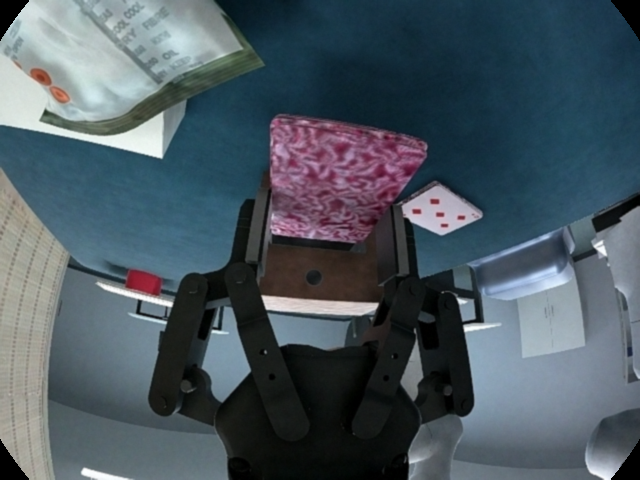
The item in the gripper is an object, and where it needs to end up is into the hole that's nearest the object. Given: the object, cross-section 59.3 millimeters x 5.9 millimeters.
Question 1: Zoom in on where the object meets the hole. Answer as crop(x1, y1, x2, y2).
crop(180, 80, 390, 290)
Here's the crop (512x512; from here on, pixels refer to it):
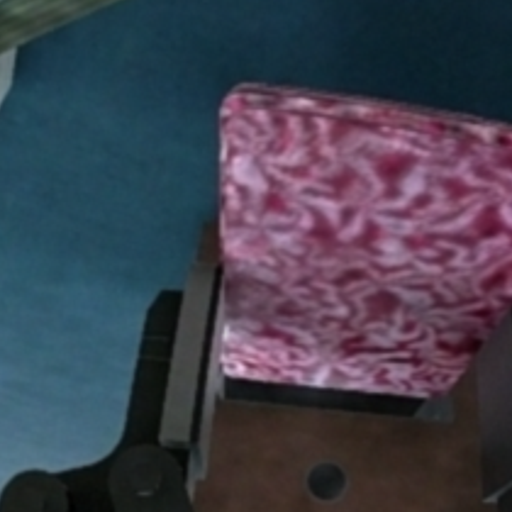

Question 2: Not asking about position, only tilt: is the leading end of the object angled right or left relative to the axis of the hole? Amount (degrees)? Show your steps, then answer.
Leading end at (335, 378)
50 mm back along its center line: (374, 266)
If it were straight, that would be at (378, 267)
The difference has a component of 3.4 px left
At about 5.32 px/mm, that's 3.4 / 5.32 = 0.6 mm
Its tail end leans asin(0.6 / 50) = 1° that way, so its leading end points right
Final answer: 1° right

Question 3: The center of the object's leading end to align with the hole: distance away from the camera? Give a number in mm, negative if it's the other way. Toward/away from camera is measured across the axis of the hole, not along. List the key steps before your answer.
Leading end at (335, 378), hole at (330, 392)
Gap along the axis ≈ 15.0 mm
Pushed straight in, it lands at (327, 400)
Its miss has a component of 9.2 px toward the camera
Scale that way ≈ 3.25 px/mm
Offset = 9.2 / 3.25 = 2.8 mm
Final answer: 2.8

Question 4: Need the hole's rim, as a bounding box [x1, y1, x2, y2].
[217, 365, 440, 418]

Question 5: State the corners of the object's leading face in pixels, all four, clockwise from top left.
(230, 357), (439, 378), (439, 398), (227, 377)

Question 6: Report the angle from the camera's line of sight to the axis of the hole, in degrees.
25

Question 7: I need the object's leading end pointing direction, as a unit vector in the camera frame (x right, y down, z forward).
[-0.15, 0.40, 0.90]

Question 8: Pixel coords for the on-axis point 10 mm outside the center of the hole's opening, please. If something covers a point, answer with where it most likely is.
(336, 377)

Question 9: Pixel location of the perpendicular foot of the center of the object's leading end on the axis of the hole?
(339, 369)
